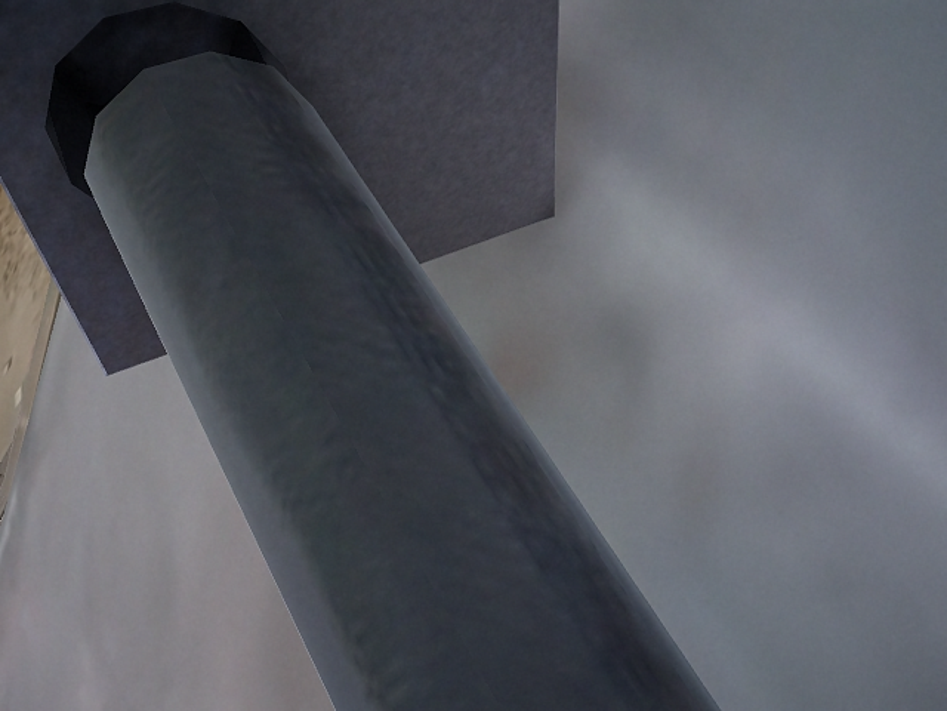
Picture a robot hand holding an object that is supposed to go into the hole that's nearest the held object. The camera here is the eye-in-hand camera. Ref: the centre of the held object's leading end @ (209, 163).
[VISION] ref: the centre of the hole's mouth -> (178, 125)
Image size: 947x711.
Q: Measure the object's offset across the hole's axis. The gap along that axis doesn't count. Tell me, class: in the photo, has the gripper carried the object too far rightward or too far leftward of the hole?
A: It has carried it too far rightward.

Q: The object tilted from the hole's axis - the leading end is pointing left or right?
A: left

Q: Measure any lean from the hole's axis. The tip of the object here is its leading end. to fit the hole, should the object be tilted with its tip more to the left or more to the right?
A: right

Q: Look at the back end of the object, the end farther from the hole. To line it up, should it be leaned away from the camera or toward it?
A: Toward it

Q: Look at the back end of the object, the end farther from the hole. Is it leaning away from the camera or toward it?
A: Away

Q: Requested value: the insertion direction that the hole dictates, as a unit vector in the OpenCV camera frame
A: [-0.41, -0.71, 0.58]

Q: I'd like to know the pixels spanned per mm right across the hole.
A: 6.7

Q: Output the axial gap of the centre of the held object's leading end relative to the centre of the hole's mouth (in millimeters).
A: 10.6 mm

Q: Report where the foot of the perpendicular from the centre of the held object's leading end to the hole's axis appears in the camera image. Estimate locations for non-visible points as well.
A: (196, 168)

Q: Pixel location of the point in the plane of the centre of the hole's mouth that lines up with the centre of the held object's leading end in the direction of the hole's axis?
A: (190, 121)
